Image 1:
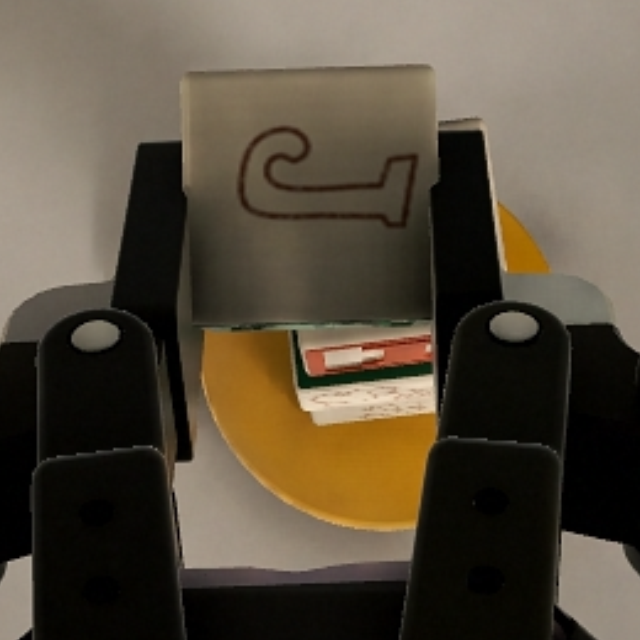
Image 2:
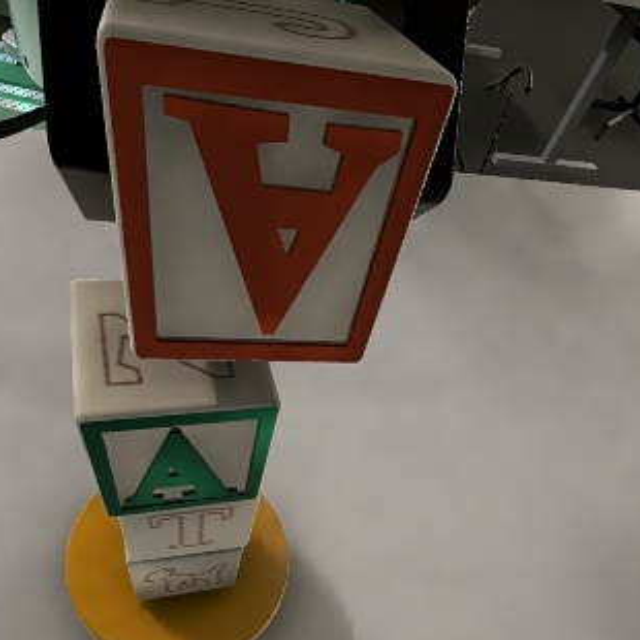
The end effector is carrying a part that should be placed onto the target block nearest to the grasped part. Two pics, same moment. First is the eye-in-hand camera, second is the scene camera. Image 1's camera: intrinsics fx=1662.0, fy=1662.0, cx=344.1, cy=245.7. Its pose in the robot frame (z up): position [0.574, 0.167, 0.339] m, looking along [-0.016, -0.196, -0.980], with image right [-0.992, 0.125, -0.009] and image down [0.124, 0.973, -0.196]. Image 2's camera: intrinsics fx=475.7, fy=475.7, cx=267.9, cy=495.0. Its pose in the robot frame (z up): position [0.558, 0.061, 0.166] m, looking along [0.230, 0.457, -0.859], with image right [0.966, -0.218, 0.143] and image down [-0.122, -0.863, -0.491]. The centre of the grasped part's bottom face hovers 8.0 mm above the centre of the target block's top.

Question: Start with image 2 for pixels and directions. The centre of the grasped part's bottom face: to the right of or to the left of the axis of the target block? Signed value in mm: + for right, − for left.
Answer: 10.3
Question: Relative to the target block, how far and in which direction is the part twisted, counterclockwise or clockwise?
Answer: It's twisted 6° clockwise.
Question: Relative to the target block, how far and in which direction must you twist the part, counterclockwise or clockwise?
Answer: Twist it 6° counterclockwise.
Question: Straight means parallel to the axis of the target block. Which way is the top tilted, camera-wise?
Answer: Away from the camera.
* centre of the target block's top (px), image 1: (393, 231)
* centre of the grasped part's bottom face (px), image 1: (318, 217)
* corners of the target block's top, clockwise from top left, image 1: (273, 139), (485, 113), (516, 325), (298, 352)
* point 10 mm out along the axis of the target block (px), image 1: (394, 215)
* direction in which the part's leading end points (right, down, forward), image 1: [0.01, 0.07, 1.00]
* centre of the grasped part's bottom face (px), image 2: (240, 299)
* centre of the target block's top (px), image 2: (170, 337)
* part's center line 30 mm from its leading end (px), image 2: (267, 15)
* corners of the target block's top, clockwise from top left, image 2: (66, 275), (245, 273), (284, 404), (72, 422)
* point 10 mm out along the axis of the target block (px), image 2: (168, 281)
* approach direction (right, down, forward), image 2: [-0.14, 0.49, 0.86]
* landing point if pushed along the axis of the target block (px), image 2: (235, 341)
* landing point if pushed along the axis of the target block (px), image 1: (319, 229)
